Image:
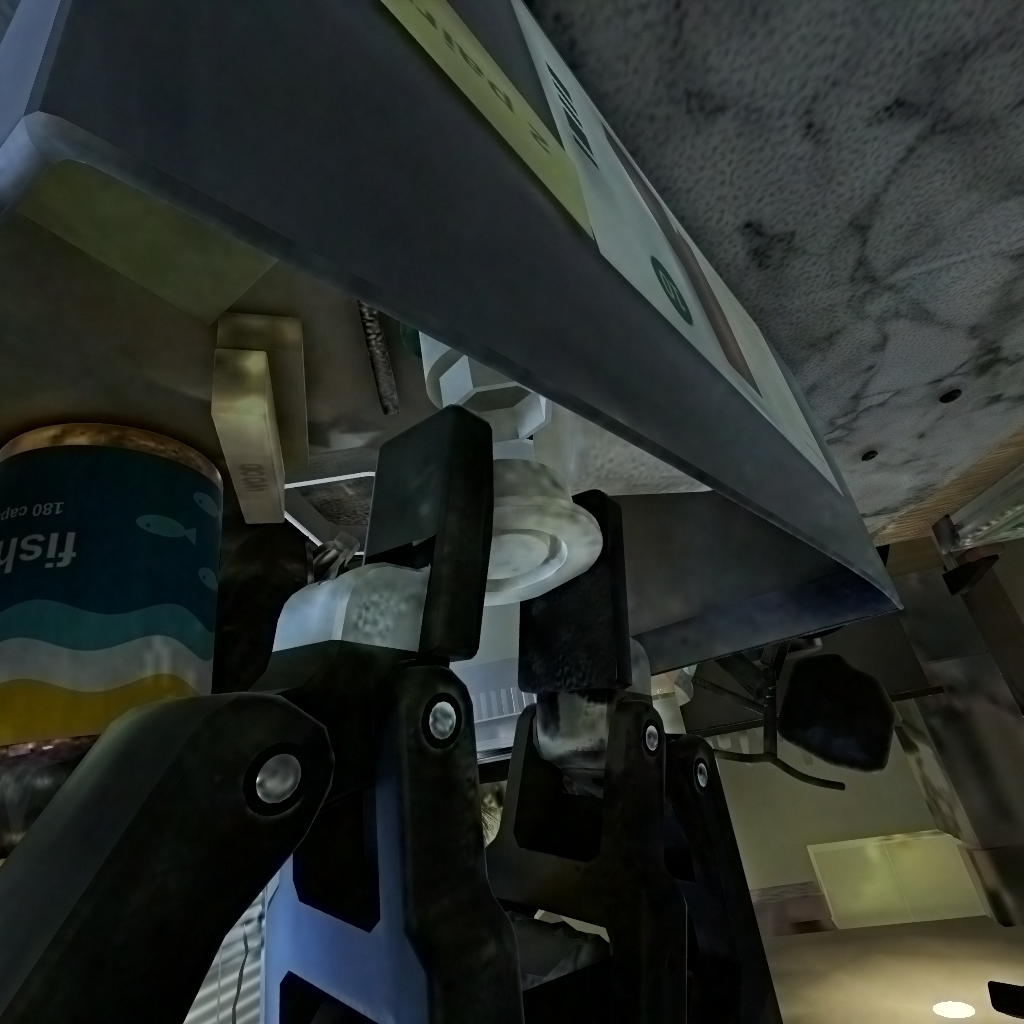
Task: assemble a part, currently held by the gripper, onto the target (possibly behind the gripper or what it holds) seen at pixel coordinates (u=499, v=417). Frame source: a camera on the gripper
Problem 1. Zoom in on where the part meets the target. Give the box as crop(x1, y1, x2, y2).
crop(340, 310, 620, 590)
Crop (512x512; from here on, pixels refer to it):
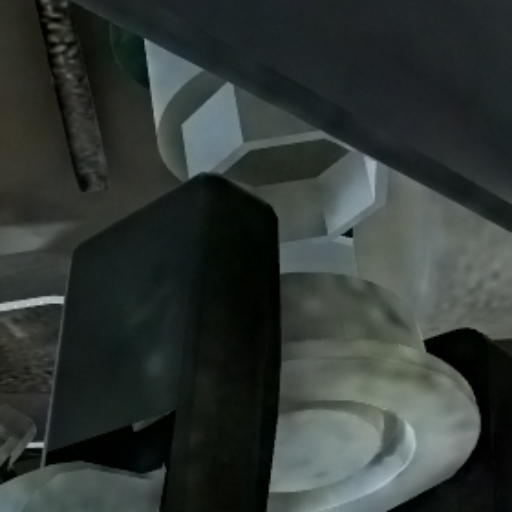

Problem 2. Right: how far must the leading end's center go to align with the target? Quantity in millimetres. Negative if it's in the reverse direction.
4.0

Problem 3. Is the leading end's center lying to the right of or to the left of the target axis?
Left

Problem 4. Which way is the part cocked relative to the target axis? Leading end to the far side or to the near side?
Far side

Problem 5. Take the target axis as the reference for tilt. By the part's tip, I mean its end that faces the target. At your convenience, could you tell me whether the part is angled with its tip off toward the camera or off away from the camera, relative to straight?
Away

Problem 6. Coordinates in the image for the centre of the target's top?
(292, 196)

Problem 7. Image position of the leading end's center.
(283, 358)

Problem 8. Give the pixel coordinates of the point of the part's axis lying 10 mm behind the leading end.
(298, 443)

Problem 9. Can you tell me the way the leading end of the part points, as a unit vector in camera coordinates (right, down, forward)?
[-0.16, -0.82, 0.54]

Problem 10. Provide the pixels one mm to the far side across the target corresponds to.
5.1

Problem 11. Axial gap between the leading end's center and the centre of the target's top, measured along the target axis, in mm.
19.8 mm

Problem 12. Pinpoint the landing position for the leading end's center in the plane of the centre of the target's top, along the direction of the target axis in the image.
(255, 198)
